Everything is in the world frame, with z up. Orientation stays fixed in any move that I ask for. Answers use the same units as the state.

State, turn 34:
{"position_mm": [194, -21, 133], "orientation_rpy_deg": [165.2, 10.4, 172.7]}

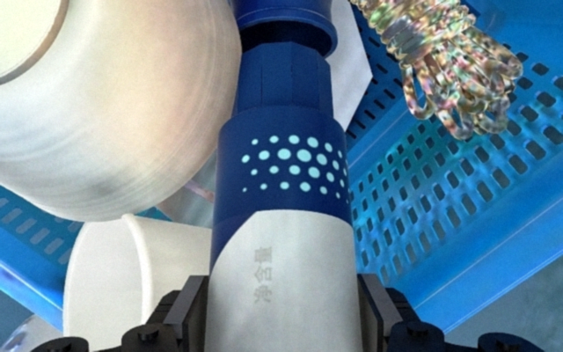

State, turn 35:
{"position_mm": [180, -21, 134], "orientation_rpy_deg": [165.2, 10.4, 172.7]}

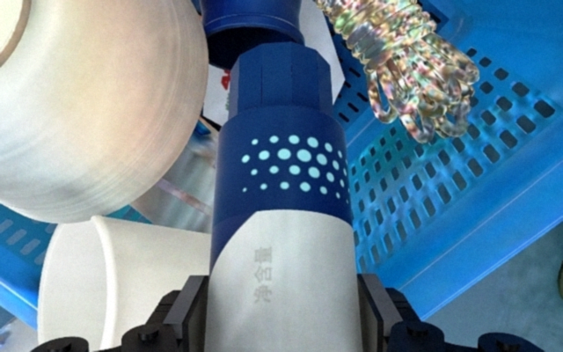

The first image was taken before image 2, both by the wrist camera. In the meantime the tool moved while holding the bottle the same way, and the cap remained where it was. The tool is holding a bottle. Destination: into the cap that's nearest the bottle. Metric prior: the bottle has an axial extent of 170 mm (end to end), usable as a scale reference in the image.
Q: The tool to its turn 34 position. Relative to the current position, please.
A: [14, 0, -1]
